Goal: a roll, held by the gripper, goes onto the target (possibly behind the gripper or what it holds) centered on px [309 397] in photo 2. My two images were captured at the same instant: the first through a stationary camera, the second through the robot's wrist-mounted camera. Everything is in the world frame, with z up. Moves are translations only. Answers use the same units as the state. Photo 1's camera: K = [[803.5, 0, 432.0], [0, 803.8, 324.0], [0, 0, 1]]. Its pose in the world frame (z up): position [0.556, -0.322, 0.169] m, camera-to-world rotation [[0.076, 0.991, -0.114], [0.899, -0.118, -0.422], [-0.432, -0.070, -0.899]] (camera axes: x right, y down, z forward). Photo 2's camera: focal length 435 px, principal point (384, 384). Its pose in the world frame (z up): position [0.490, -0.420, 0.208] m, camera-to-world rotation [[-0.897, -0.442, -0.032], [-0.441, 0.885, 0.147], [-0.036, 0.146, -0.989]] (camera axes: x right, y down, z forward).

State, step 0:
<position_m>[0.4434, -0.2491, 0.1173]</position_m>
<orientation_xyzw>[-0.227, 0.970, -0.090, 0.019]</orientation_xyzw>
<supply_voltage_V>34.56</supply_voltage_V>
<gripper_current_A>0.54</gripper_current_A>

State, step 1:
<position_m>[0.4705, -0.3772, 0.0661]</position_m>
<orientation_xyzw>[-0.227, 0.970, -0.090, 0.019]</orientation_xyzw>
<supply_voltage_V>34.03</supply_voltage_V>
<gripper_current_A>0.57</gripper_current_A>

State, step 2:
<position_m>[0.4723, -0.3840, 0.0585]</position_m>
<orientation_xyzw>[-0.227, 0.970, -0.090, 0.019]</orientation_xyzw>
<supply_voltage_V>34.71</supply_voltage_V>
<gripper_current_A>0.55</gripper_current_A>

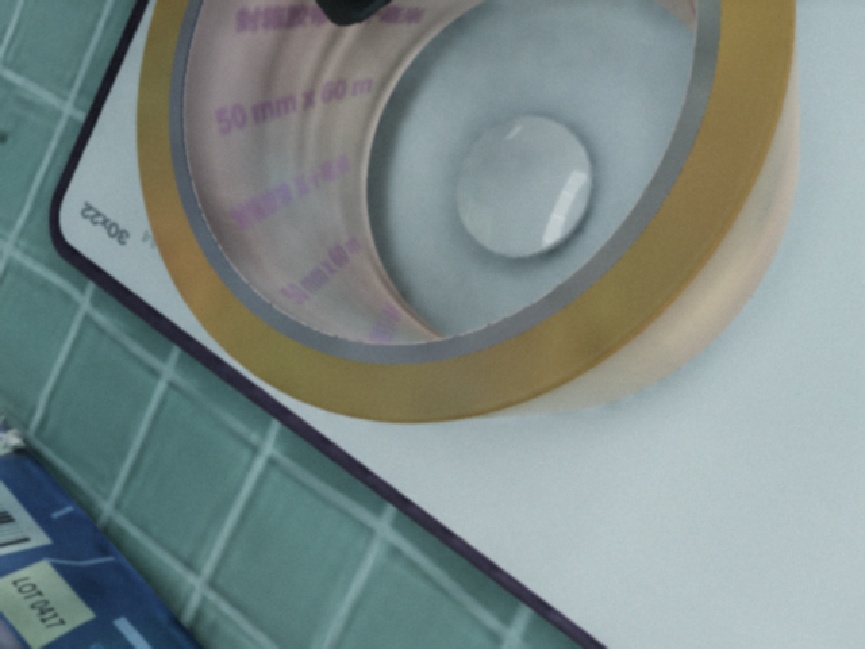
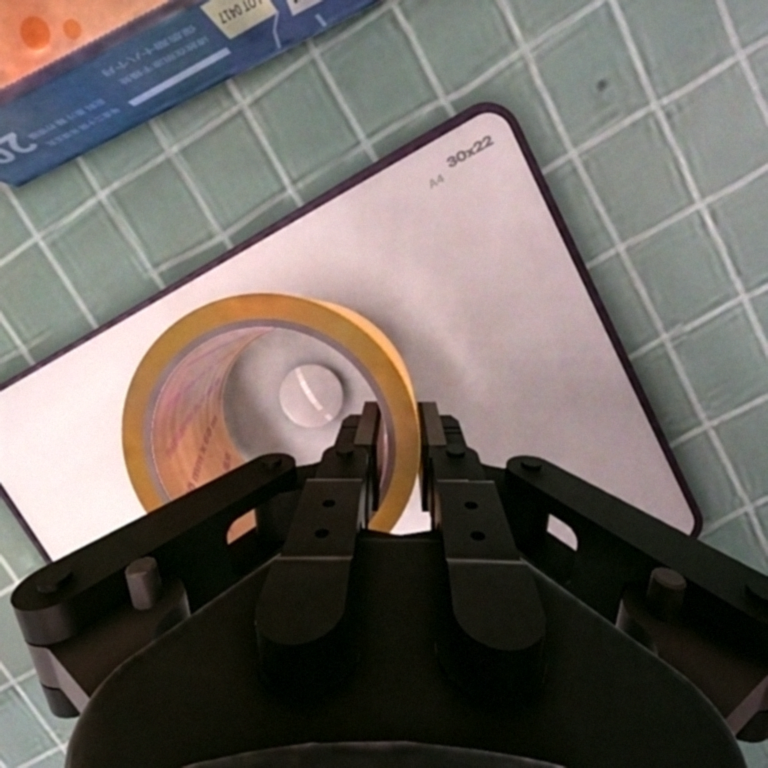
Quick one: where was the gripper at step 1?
[0.4705, -0.3772, 0.0661]
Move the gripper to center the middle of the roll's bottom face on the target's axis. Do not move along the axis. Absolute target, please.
[0.4737, -0.3887, 0.0585]
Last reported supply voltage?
34.71 V
